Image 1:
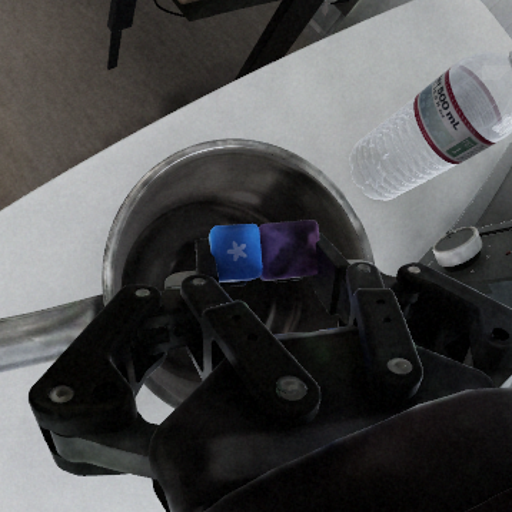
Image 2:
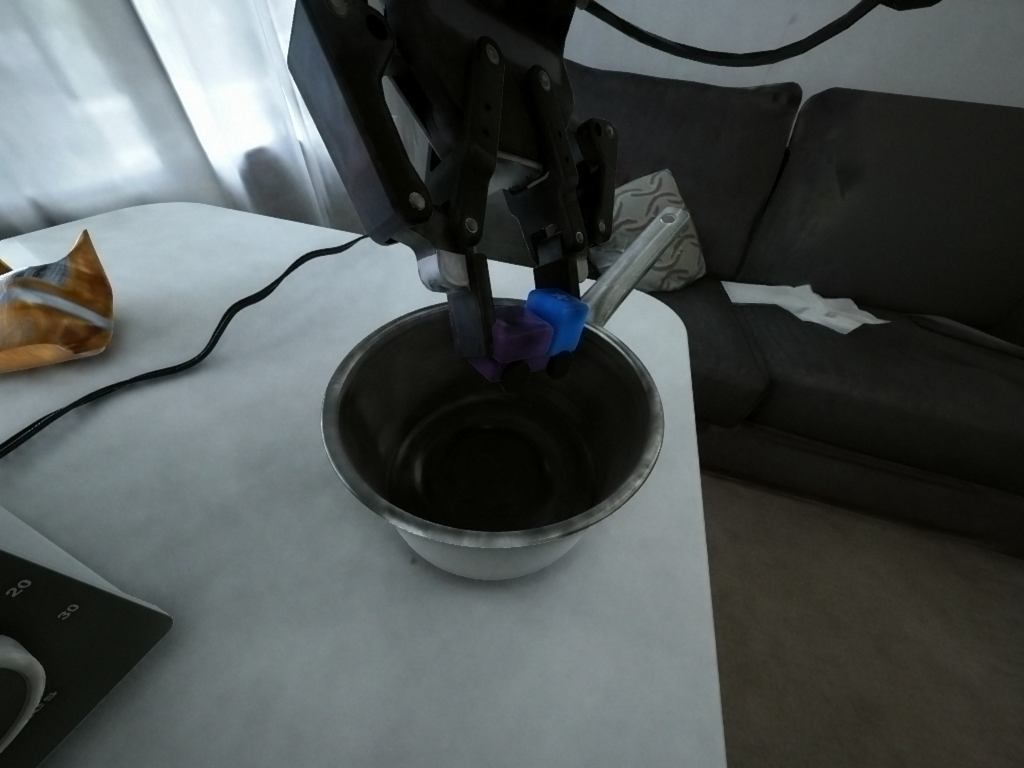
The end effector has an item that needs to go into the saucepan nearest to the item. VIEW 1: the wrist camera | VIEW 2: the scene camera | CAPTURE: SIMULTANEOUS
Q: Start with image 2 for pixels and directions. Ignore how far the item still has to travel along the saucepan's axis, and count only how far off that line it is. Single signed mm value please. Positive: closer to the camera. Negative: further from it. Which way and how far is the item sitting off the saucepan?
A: 3.1

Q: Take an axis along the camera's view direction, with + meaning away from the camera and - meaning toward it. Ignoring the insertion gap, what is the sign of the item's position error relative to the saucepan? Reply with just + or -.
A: -

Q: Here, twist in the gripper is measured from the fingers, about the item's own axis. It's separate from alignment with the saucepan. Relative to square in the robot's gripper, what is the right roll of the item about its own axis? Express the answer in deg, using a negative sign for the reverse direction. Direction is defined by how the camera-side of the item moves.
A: 1.2

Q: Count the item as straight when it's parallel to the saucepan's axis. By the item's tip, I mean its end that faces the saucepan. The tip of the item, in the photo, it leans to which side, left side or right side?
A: left

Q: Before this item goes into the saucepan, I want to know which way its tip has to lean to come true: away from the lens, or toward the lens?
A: Away from the lens

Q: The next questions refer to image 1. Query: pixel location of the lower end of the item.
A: [255, 257]

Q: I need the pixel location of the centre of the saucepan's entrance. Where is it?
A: [260, 277]

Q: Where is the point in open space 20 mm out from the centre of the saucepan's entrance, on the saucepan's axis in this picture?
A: [278, 271]

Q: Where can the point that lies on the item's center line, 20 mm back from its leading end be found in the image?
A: [263, 252]

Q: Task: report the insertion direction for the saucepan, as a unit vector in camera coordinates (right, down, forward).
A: [-0.24, 0.33, 0.91]

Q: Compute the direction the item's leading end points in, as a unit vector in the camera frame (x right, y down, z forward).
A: [0.00, 0.30, 0.95]

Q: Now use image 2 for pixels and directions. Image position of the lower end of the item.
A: [519, 371]

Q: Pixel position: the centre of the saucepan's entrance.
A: [497, 379]

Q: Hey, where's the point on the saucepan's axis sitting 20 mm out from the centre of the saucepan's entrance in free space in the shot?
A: [498, 346]

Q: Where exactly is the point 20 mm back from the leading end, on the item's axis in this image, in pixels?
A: [530, 332]

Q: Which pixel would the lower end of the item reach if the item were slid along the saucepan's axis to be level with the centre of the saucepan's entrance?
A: [518, 385]

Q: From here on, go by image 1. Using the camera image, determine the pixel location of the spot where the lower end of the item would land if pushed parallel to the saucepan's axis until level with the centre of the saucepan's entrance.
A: [248, 260]

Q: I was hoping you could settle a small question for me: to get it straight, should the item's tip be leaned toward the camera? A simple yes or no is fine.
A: Yes

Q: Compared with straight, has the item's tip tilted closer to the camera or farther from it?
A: Farther from the camera.
